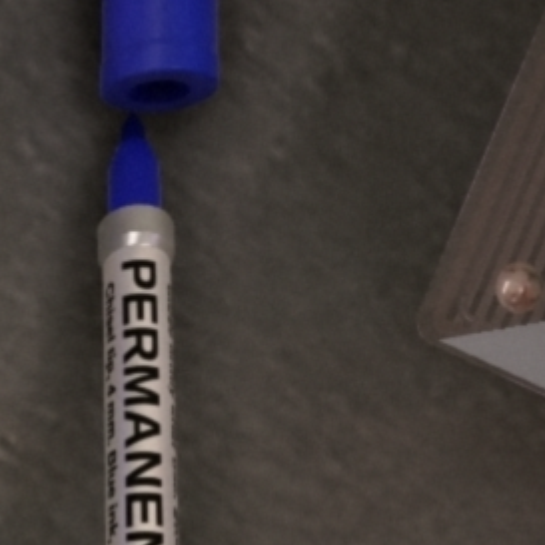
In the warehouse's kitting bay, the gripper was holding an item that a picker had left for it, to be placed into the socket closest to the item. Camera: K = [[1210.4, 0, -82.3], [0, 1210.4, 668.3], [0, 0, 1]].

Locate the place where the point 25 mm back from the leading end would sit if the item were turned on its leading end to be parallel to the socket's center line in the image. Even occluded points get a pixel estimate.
(131,269)

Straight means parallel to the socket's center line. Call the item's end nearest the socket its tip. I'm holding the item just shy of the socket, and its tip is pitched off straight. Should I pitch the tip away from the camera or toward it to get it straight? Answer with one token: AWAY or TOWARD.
TOWARD

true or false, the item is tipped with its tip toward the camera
false

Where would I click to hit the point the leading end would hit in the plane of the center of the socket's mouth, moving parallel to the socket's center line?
(132,103)

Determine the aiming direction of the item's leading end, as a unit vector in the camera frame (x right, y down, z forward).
[0.04, -0.95, 0.32]

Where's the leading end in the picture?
(132,116)

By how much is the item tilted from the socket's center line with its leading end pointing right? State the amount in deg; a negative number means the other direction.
-2

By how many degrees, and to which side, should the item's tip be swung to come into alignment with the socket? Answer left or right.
2 degrees, right

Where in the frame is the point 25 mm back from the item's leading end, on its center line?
(135,241)

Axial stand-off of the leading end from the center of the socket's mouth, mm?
2.1 mm

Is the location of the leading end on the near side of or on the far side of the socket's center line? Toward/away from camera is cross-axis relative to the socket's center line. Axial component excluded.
Far side

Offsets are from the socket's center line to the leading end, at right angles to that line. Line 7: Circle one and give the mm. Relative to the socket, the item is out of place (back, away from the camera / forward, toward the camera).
Back, away from the camera, 4.0 mm

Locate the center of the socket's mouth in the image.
(159,92)
